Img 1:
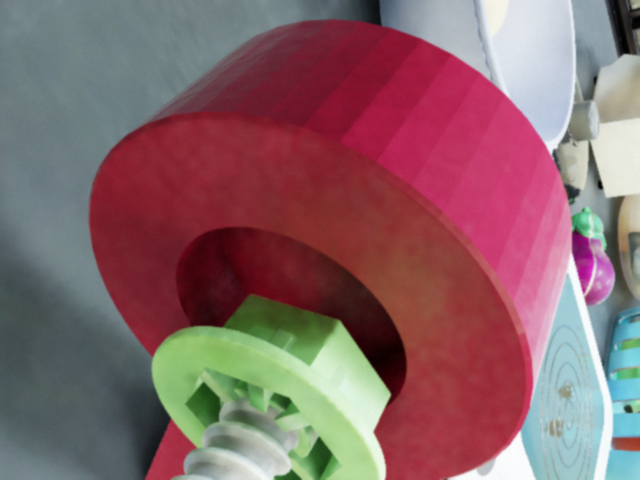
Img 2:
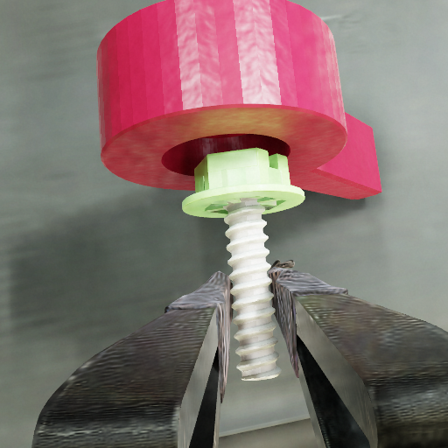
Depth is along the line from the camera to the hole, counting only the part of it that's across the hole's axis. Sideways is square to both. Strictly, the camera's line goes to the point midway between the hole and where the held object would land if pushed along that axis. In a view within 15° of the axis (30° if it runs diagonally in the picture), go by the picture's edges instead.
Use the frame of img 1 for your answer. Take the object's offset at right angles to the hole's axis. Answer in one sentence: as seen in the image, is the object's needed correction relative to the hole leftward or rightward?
Its needed correction is leftward.

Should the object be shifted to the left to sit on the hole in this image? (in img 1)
Yes
